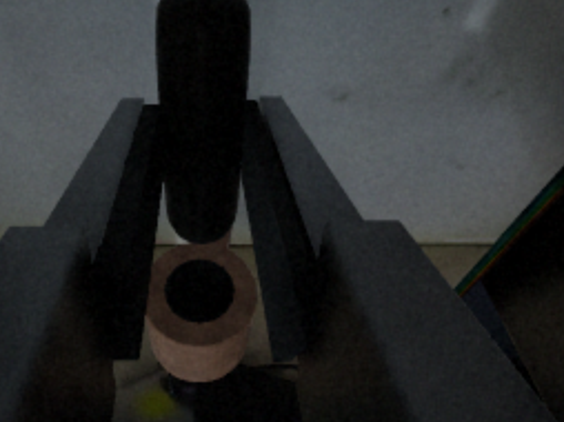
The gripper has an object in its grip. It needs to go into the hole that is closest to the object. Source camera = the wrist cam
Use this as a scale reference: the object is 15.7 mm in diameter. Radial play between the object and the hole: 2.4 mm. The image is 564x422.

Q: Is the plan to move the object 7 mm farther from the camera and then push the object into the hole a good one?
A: Yes. It's already straight, so go ahead.

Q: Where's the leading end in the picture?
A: (201, 223)

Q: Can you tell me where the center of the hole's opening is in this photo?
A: (199, 289)

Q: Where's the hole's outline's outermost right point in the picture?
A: (232, 289)

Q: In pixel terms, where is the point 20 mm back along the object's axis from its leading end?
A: (202, 164)

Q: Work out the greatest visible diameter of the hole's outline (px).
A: 65

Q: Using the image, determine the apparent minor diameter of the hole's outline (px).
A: 59

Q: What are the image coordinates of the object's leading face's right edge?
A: (230, 223)

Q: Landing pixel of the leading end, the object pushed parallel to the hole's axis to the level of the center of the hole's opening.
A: (200, 309)

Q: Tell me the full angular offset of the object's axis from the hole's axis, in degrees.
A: 2
